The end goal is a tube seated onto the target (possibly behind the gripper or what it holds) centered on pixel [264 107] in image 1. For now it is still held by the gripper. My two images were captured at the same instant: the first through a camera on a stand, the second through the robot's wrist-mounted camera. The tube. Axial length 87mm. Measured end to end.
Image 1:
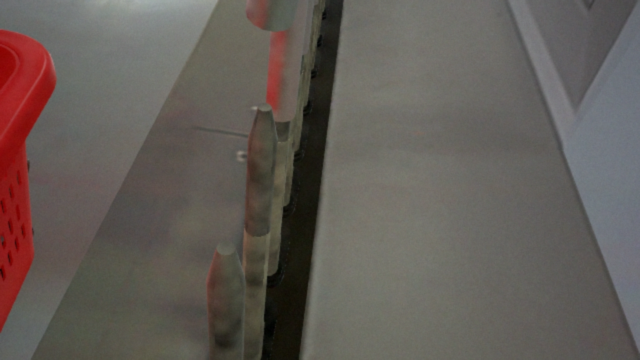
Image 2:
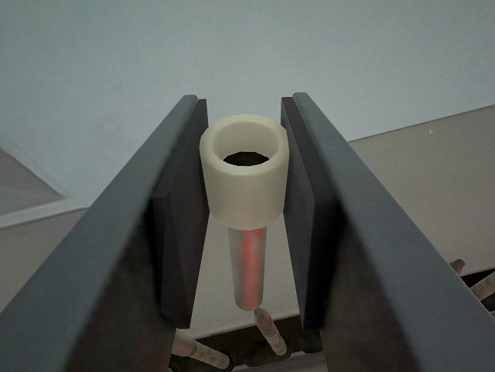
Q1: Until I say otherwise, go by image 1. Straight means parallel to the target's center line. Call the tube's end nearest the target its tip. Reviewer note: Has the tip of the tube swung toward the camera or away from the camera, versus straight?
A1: The tip has swung 11° away from the camera.
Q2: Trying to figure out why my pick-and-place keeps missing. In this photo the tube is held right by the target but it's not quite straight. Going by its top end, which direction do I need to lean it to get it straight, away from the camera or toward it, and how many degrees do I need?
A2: Away from the camera, 11°
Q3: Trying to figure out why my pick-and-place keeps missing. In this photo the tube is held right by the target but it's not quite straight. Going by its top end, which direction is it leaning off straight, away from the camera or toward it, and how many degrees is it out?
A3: Toward the camera, 11°
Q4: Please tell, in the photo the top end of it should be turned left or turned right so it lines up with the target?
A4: left
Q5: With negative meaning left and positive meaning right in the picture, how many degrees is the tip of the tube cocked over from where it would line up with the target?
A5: -6°
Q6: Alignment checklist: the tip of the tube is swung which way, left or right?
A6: left
